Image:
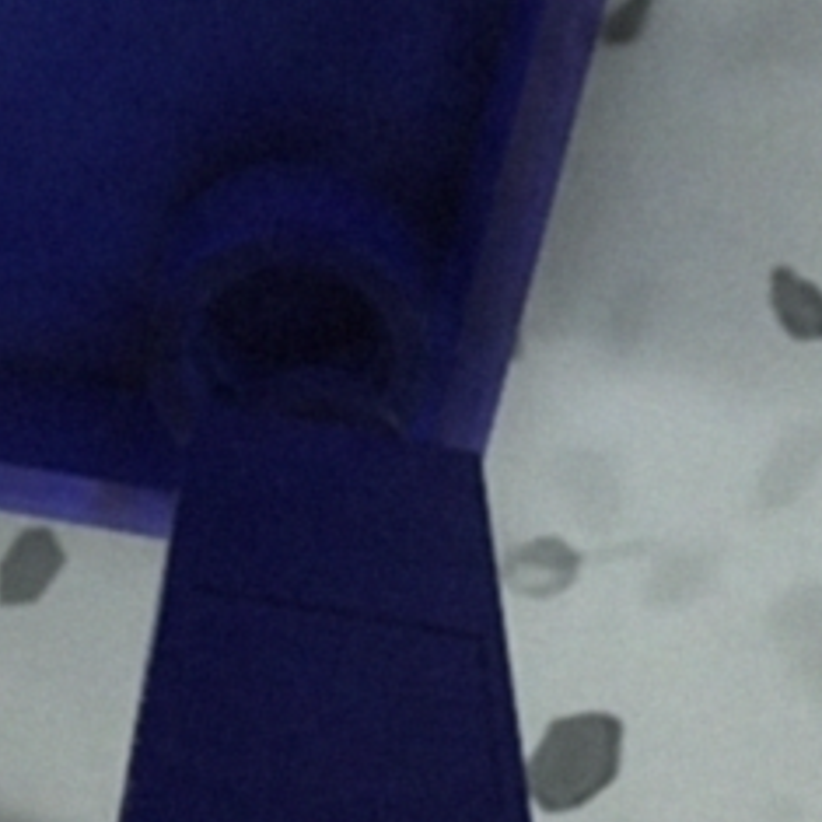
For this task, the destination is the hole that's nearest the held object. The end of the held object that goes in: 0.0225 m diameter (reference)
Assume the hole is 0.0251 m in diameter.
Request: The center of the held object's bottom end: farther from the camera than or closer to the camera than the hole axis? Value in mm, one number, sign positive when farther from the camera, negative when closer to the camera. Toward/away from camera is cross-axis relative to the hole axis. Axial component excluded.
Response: +8.8
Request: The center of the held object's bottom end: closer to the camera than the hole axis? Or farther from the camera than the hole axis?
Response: farther
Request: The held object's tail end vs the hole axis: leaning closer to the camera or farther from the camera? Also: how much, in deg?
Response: closer, 1°
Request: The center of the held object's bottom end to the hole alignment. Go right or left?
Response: left
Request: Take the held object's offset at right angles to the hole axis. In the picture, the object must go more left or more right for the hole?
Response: More left
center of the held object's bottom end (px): [313, 445]
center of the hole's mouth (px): [288, 367]
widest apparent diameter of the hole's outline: 220 px
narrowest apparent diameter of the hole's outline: 198 px
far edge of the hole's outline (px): [285, 465]
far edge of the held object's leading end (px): [310, 524]
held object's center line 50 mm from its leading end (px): [305, 676]
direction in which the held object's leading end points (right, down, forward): [-0.04, -0.46, 0.89]
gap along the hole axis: 2.3 mm
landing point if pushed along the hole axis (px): [313, 437]
